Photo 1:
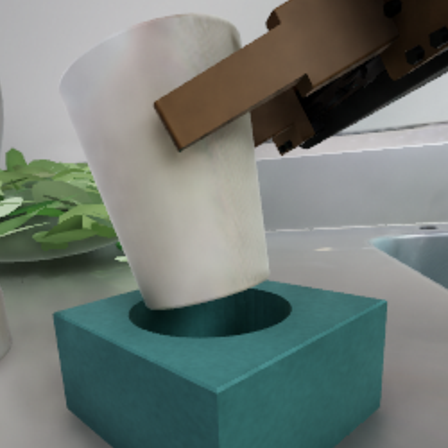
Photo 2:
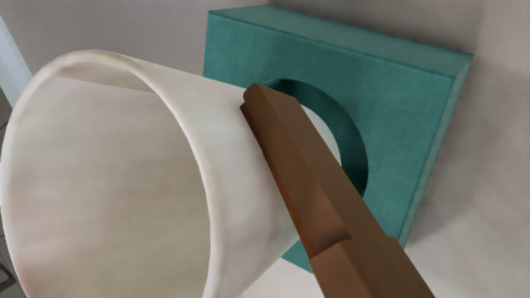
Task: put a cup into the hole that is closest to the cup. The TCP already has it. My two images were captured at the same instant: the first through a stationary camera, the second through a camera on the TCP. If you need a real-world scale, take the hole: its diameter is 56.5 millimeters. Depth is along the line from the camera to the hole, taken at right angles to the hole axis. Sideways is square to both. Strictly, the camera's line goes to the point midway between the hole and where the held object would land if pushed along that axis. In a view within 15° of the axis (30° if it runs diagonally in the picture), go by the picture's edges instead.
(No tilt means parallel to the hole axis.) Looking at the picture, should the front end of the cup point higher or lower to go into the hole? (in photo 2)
higher
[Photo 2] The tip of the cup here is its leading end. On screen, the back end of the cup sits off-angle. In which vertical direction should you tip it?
Down
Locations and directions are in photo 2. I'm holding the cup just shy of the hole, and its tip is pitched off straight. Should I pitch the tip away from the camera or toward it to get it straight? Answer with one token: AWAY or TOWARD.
TOWARD
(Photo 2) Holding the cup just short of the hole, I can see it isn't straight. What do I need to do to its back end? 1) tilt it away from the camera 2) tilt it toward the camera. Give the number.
1
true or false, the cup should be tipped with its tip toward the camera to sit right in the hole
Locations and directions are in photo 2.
true
